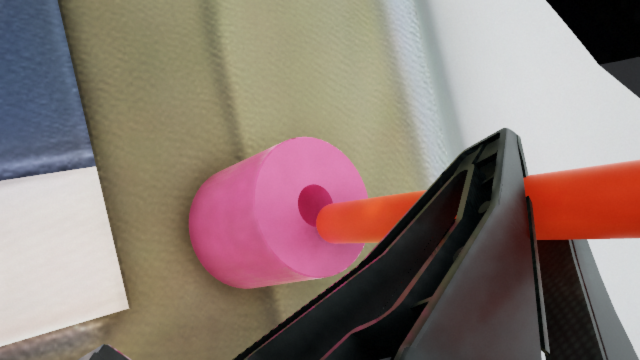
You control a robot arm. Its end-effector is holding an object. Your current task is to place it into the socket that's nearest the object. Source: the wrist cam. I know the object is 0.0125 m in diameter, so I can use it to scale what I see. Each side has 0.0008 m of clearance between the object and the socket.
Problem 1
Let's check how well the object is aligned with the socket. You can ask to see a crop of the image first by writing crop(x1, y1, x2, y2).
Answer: crop(290, 140, 500, 350)
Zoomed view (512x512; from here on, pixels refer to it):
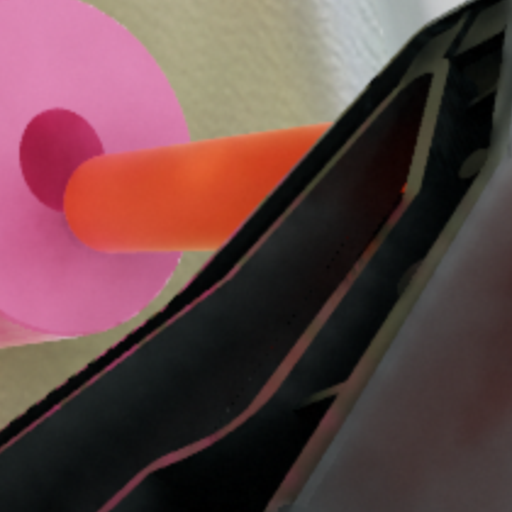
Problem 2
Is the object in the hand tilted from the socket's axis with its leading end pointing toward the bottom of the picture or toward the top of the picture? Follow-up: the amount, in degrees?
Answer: up, 3°
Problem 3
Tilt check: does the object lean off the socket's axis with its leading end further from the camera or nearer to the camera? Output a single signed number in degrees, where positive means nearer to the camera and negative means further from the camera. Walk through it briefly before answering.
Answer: Leading end at [106, 203]
30 mm back along its center line: [213, 194]
If it were straight, that would be at [263, 163]
The difference has a component of 50.4 px nearer to the camera
At about 6.52 px/mm, that's 50.4 / 6.52 = 7.7 mm
Its tail end leans asin(7.7 / 30) = 15° that way, so its leading end points further from the camera
So: -15
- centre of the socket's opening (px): [63, 160]
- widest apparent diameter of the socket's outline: 106 px
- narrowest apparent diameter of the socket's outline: 84 px
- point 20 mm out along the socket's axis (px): [157, 131]
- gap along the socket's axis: 6.9 mm
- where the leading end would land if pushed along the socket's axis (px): [74, 211]
